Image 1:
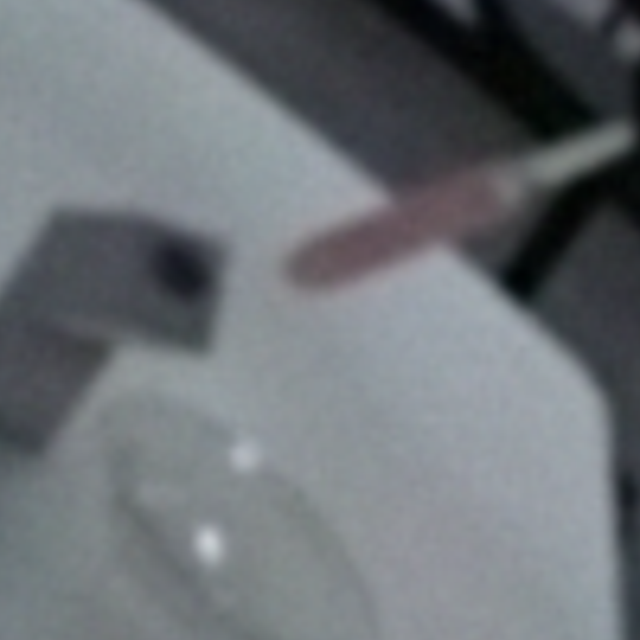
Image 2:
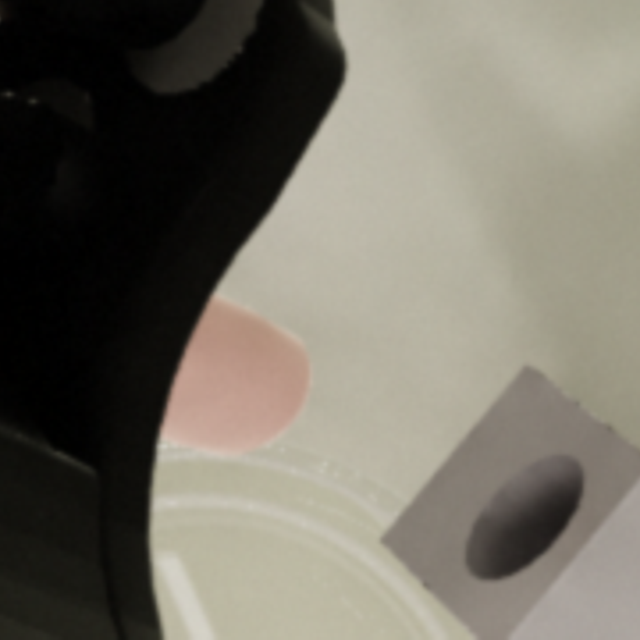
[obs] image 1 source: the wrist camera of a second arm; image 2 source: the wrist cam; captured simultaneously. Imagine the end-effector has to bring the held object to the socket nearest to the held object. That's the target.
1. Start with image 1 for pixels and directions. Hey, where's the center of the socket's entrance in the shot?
(180, 271)
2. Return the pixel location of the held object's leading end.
(292, 277)
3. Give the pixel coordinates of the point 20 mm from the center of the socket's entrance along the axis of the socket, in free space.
(228, 275)
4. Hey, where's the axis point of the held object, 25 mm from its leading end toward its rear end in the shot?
(373, 244)
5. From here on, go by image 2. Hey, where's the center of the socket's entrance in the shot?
(524, 517)
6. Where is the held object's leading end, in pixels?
(282, 405)
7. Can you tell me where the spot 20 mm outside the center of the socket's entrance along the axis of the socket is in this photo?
(410, 422)
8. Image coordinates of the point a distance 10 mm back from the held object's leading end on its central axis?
(227, 382)
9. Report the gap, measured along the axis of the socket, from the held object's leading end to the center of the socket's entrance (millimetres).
35.4
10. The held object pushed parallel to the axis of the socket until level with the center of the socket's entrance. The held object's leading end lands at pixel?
(494, 575)
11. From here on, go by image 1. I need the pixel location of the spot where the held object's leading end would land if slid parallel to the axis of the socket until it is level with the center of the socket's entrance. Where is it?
(205, 269)
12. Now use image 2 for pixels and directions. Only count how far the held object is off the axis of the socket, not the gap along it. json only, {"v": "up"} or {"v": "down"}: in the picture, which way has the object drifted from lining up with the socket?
{"v": "down"}
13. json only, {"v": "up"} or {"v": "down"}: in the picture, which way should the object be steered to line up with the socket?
{"v": "up"}
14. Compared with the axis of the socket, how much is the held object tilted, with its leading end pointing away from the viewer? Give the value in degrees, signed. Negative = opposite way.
20
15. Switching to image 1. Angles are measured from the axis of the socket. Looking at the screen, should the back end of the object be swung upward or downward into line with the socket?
downward
